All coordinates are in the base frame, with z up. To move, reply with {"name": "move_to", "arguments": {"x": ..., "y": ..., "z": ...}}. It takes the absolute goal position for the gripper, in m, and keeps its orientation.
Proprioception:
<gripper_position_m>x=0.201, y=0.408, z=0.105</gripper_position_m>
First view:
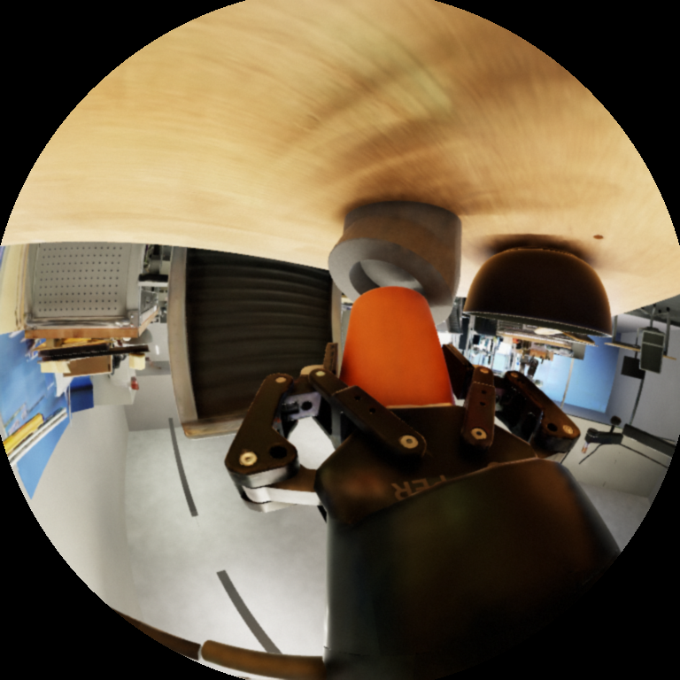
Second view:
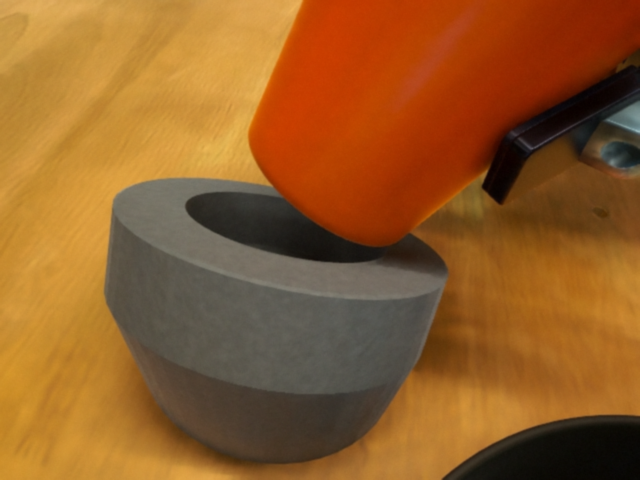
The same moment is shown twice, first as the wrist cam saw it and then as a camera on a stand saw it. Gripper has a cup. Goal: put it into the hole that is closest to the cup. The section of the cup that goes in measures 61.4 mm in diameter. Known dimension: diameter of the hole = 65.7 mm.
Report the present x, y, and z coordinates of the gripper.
x=0.201, y=0.408, z=0.105
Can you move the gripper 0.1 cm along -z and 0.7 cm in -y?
{"name": "move_to", "arguments": {"x": 0.201, "y": 0.401, "z": 0.104}}
